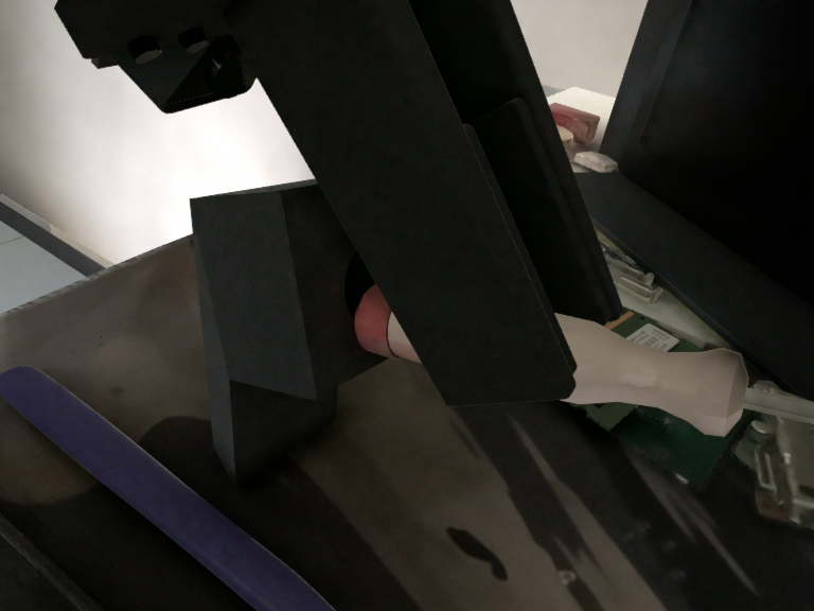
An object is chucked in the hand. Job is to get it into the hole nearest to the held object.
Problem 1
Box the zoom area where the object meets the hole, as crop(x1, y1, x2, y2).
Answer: crop(250, 150, 630, 530)
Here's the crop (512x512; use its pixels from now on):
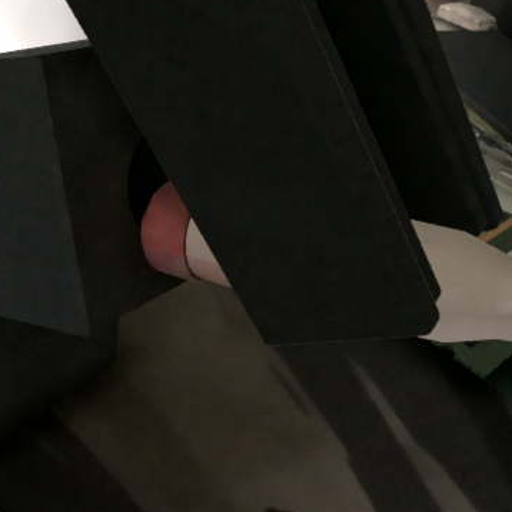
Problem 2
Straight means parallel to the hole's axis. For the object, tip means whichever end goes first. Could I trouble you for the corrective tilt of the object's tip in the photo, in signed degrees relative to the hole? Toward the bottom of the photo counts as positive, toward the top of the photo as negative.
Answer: +5.3°
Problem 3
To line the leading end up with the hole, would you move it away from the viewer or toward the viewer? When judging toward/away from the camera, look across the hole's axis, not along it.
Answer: Away
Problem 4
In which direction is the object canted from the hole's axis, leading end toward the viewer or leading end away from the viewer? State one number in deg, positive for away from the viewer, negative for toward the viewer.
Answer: -4.6
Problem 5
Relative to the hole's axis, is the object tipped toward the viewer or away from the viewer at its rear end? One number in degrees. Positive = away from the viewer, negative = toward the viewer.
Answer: 4.6
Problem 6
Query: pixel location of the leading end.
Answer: (165, 223)
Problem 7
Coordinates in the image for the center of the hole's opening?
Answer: (171, 183)
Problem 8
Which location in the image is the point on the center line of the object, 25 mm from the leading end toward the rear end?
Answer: (307, 255)
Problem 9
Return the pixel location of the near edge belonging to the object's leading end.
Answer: (135, 222)
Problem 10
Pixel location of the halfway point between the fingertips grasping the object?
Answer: (385, 275)
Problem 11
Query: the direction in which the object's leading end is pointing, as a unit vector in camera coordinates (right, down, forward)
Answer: [-0.82, -0.16, 0.55]
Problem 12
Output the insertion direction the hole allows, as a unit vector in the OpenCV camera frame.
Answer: [-0.79, -0.07, 0.62]
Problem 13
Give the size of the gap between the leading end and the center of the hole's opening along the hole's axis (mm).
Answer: 1
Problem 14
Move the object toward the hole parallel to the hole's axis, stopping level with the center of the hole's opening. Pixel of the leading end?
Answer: (162, 223)
